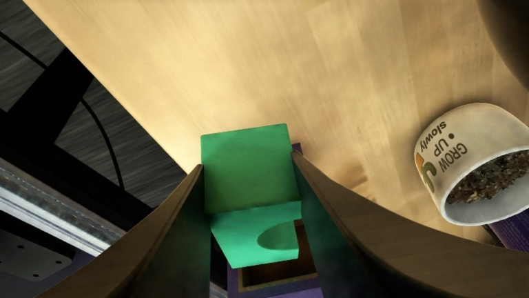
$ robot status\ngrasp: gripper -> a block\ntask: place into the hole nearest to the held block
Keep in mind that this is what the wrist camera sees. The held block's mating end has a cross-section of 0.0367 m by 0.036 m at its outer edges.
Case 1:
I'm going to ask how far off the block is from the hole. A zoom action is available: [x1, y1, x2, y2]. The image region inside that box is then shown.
[110, 28, 380, 298]
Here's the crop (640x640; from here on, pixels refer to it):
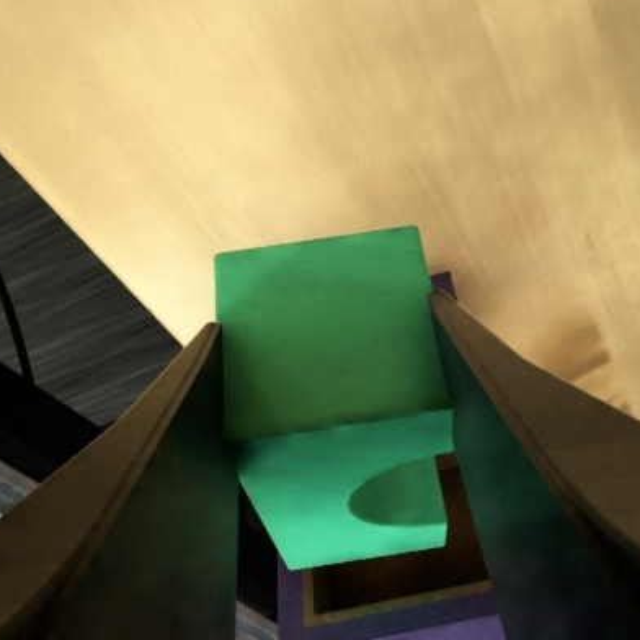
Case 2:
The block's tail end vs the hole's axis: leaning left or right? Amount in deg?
right, 5 degrees
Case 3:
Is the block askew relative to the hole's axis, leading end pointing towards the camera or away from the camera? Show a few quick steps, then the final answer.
Leading end at [357, 483]
50 mm back along its center line: [340, 391]
If it were straight, that would be at [296, 347]
The difference has a component of 50.5 px towards the camera
At about 3.67 px/mm, that's 50.5 / 3.67 = 13.8 mm
Its tail end leans asin(13.8 / 50) = 16° that way, so its leading end points away from the camera
Answer: away
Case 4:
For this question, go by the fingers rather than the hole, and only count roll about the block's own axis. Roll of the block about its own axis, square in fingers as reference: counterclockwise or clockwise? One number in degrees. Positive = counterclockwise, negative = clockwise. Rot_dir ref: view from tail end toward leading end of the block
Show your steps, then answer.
Across its leading end, its midline runs from [282, 495] to [431, 472]
Square in the fingers, that would run from [282, 494] to [431, 473]
So it's rolled about 0°
Answer: 0
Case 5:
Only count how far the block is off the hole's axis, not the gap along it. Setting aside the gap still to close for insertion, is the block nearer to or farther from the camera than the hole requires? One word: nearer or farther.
farther
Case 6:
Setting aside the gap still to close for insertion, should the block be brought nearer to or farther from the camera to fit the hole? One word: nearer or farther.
nearer
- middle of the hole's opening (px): [391, 517]
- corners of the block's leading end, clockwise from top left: [277, 427], [418, 405], [445, 546], [288, 571]
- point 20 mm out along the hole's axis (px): [373, 472]
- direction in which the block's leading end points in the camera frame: [0.06, 0.56, 0.82]
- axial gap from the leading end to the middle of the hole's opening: 9.5 mm
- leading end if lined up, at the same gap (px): [383, 496]
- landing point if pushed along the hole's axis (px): [366, 504]
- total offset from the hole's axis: 7.8 mm
